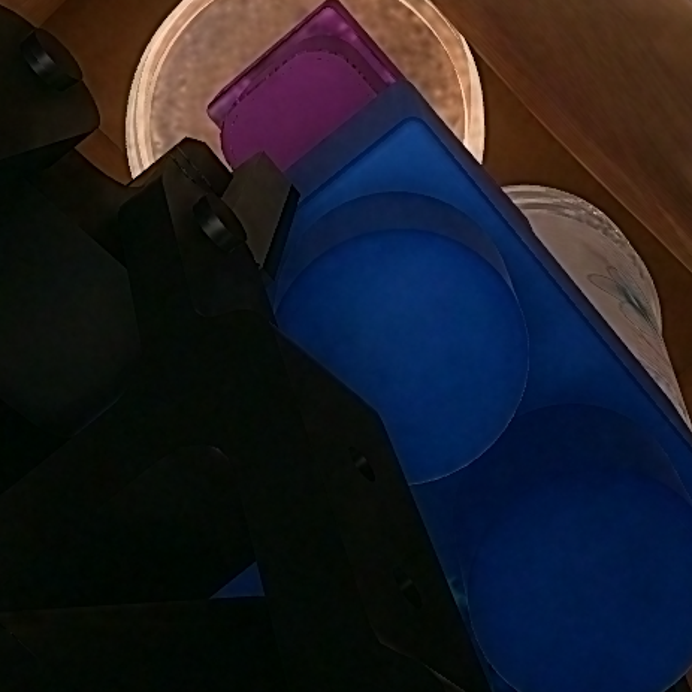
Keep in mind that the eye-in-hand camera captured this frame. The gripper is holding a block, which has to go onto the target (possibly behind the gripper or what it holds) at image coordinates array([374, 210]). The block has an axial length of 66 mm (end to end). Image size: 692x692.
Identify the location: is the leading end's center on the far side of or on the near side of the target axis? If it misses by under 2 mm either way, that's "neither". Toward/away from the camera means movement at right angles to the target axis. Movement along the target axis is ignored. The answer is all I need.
Far side

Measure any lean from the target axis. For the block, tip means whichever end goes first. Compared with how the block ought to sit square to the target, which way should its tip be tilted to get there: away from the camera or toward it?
Toward it

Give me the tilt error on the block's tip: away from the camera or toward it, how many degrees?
Away from the camera, 2°

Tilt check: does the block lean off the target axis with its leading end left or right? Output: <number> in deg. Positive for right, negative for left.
-1

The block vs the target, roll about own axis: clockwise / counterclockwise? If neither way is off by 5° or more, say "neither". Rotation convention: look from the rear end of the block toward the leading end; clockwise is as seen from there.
neither
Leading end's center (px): (371, 384)
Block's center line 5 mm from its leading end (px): (371, 397)
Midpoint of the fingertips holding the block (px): (396, 444)
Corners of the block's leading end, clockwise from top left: (52, 358), (404, 73), (678, 409), (339, 682)
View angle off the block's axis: 21°

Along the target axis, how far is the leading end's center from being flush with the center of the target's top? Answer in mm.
Unclear from nearly end-on: probably 19 to 41 mm. A look from the side would help.
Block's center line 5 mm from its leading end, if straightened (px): (370, 398)
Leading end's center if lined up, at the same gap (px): (373, 278)
